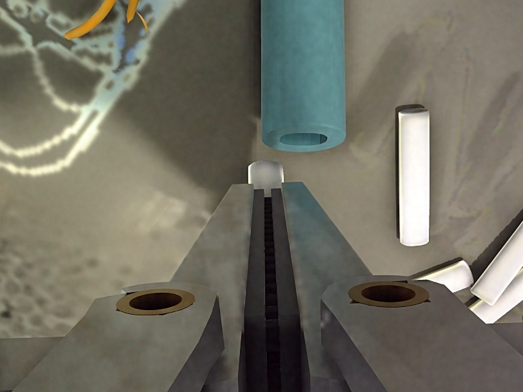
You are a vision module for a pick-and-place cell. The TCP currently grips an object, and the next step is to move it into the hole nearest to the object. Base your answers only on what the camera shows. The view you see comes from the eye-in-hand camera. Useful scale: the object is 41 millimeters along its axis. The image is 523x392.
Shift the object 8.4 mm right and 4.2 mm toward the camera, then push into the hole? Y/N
No. Tilt the object's tail end 2 deg left and 14 deg away from the camera, pivoting on its leading end. Then make that move, and guide it straight in.

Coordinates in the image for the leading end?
[265, 166]

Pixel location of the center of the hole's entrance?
[303, 139]

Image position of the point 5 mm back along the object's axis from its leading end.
[266, 186]

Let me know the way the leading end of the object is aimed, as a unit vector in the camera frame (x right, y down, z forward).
[-0.03, -0.94, 0.35]

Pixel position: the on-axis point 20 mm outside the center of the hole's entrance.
[304, 229]

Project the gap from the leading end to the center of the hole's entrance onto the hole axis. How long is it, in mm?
4.8 mm

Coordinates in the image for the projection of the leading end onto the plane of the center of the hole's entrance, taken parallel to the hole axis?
[265, 146]

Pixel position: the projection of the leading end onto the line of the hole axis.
[303, 160]
